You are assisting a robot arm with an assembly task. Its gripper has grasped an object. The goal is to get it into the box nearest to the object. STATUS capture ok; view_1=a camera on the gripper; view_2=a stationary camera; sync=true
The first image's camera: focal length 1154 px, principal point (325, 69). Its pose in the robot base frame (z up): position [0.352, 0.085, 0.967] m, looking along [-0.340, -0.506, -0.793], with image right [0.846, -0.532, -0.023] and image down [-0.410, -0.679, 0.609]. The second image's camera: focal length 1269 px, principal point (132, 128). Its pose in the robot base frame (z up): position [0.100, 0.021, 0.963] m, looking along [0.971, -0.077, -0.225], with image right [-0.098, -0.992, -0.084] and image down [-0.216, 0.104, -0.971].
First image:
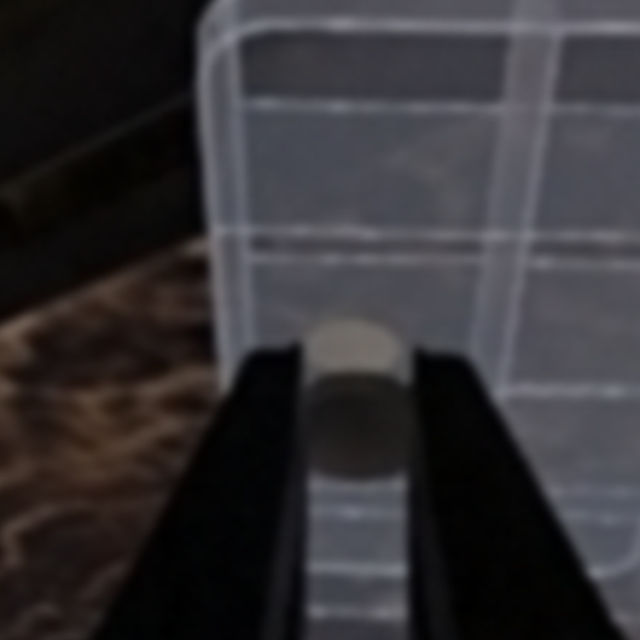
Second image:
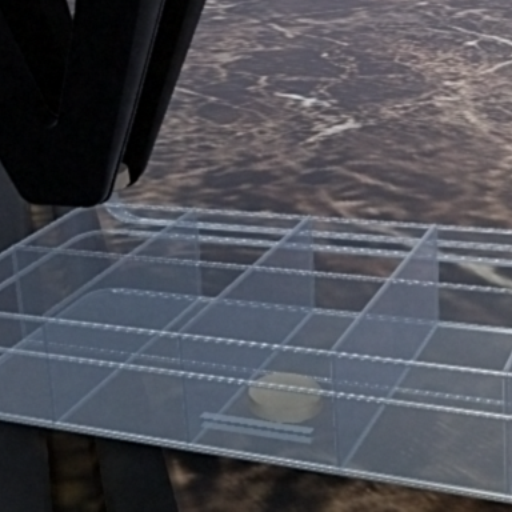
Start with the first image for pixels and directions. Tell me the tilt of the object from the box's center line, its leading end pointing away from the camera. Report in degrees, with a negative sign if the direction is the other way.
4

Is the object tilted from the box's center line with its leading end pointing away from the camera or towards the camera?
Away

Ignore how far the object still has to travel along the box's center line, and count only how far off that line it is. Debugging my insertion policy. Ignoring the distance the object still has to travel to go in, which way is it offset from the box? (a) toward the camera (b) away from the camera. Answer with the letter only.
a

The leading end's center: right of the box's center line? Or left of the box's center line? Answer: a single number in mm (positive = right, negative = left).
-0.8

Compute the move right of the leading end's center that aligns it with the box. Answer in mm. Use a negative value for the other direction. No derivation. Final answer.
0.8
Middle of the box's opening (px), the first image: (365, 316)
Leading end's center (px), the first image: (357, 404)
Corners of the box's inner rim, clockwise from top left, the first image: (217, 232), (521, 238), (498, 390), (228, 385)
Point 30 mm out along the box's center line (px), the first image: (367, 592)
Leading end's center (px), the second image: (95, 193)
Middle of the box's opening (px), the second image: (151, 291)
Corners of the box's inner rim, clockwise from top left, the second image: (45, 317), (127, 257), (249, 267), (178, 331)
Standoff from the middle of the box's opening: 17.3 mm
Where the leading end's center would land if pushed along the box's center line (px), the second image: (105, 289)
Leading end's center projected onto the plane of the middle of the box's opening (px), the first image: (358, 260)

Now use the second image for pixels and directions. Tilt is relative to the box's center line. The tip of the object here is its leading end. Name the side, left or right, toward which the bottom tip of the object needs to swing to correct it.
left

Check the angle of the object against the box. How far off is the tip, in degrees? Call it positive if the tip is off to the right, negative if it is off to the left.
+4°
